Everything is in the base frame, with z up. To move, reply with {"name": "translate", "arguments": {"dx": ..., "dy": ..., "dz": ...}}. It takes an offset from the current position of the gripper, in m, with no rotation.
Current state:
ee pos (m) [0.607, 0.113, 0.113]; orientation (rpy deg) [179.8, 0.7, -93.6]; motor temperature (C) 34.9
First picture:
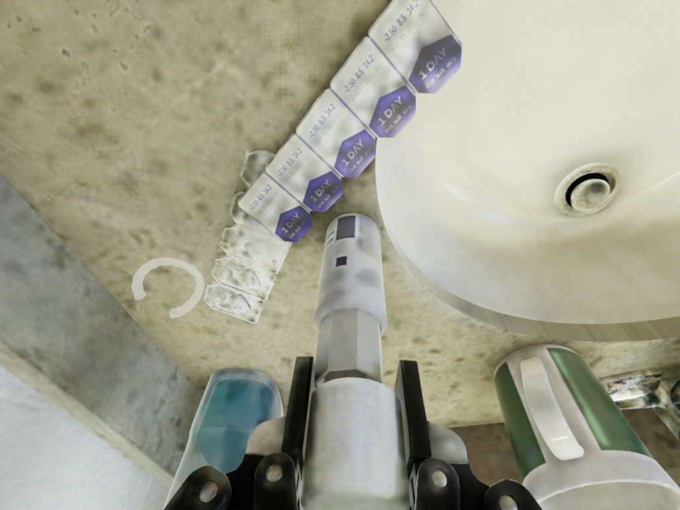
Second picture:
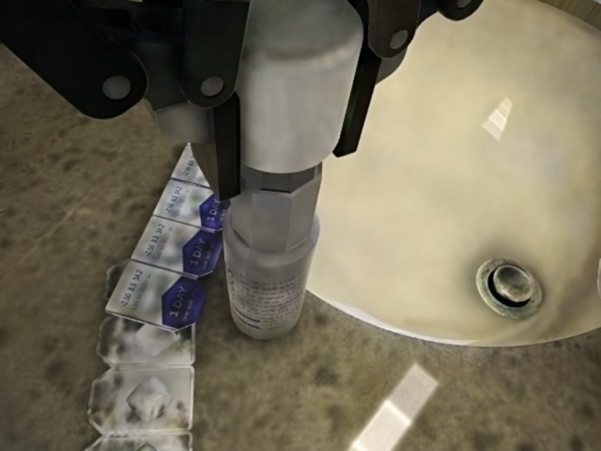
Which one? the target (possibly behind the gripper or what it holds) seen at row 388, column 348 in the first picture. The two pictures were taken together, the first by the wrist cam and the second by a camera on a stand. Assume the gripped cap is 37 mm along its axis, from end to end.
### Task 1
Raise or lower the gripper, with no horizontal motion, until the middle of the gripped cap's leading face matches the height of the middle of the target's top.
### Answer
{"name": "translate", "arguments": {"dx": 0.000, "dy": 0.000, "dz": -0.008}}
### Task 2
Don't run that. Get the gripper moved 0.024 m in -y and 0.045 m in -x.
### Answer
{"name": "translate", "arguments": {"dx": -0.045, "dy": -0.024, "dz": 0.000}}
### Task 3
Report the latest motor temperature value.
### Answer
34.9 C
